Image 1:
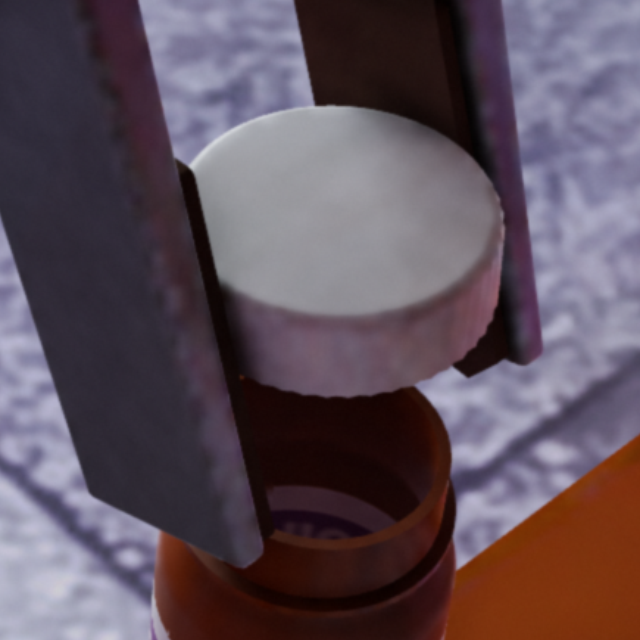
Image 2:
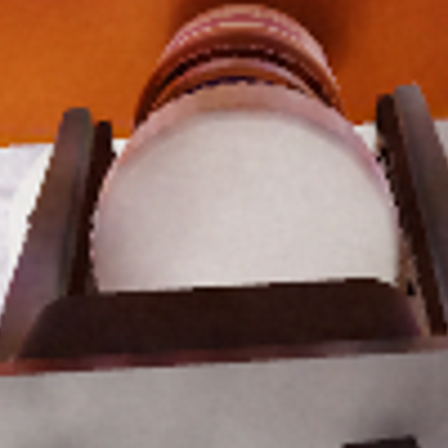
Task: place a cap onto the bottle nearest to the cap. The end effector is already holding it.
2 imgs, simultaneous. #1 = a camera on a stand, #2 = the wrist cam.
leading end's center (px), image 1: (334, 280)
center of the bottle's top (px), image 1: (322, 447)
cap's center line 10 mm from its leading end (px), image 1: (337, 213)
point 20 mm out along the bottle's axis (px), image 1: (338, 332)
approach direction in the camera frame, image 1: [-0.09, 0.70, 0.71]
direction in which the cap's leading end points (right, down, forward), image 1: [-0.03, 0.74, 0.68]
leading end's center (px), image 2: (245, 223)
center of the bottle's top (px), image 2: (237, 167)
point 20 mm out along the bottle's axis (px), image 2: (234, 202)
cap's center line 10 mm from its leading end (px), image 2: (245, 254)
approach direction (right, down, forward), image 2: [0.03, -0.25, 0.97]
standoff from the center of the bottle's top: 29.5 mm
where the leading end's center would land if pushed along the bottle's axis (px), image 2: (247, 168)
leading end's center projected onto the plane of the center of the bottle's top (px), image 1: (310, 452)
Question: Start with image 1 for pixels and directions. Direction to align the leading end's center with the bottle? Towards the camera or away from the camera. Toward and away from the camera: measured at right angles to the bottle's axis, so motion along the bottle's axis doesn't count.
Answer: away
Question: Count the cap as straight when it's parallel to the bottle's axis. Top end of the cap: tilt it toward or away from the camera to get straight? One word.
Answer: toward
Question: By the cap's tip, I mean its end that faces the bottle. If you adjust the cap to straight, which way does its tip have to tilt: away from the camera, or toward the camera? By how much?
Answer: Away from the camera, 3 degrees
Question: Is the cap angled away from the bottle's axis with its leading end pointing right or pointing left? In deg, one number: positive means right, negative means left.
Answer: 4
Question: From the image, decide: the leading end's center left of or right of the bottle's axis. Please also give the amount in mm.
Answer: left, 1.2 mm
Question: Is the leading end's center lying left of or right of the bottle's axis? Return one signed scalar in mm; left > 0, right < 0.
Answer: 1.2
